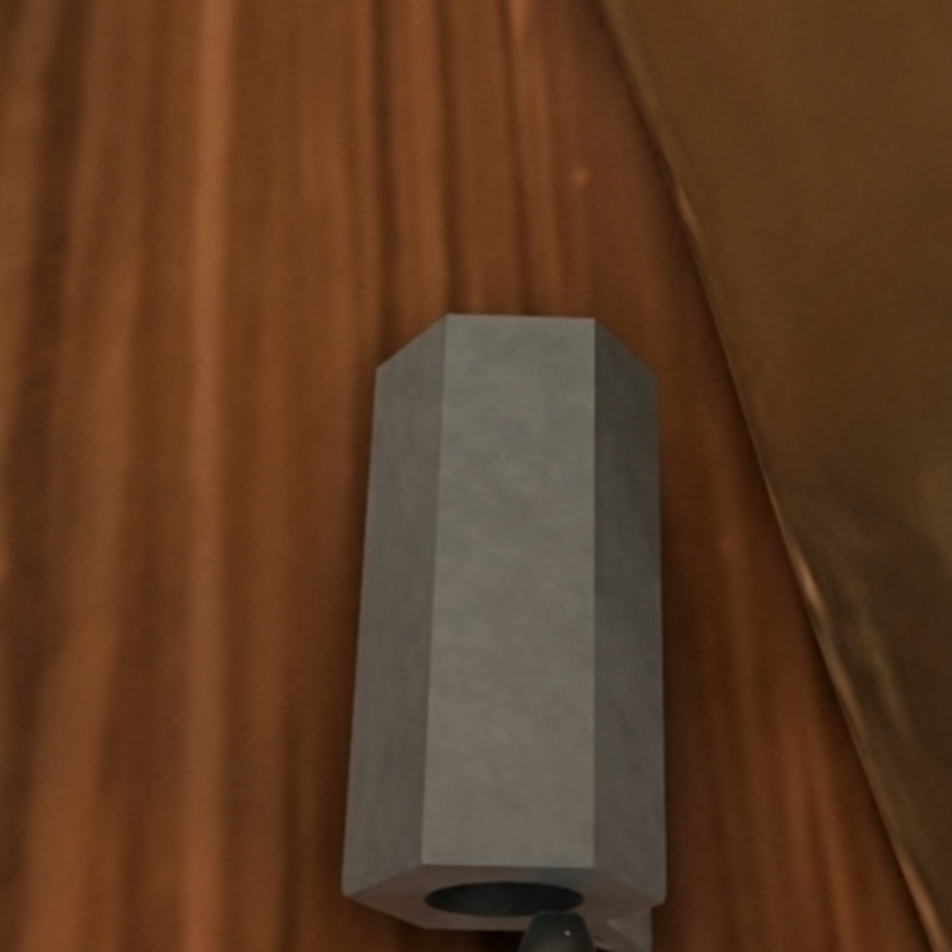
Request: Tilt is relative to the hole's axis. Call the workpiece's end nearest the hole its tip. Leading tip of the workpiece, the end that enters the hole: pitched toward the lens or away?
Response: Toward the lens
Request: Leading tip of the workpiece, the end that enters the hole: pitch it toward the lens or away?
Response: Away
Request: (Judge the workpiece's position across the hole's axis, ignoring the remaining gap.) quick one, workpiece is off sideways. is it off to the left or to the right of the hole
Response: to the right
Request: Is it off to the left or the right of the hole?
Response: right
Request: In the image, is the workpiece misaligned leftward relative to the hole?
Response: No
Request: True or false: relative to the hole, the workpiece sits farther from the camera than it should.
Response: False
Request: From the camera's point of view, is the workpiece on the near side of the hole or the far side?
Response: The near side.
